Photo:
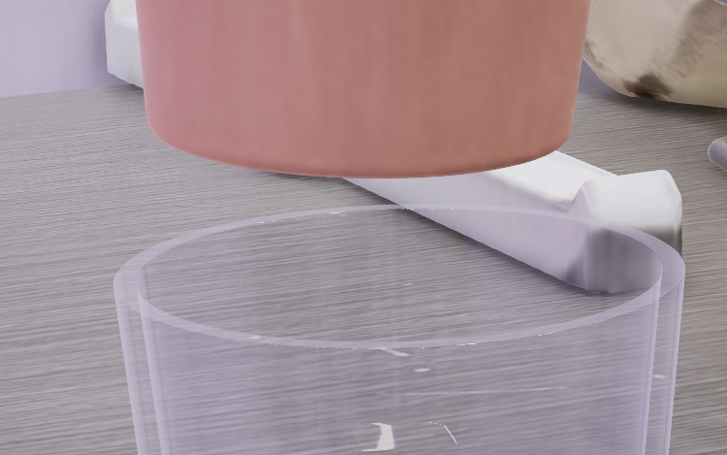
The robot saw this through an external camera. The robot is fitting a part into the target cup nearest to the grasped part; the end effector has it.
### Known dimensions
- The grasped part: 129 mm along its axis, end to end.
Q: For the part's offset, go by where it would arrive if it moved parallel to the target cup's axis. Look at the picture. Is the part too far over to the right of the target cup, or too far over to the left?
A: left
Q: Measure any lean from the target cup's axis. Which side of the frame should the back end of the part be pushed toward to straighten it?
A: Left
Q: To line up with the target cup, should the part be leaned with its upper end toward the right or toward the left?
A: Its upper end should be leaned toward the left.
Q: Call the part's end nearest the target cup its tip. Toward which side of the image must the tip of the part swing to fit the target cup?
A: Right
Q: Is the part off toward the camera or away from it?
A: toward
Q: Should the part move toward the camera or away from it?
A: away
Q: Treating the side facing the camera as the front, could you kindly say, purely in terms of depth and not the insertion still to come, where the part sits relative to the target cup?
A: In front of it
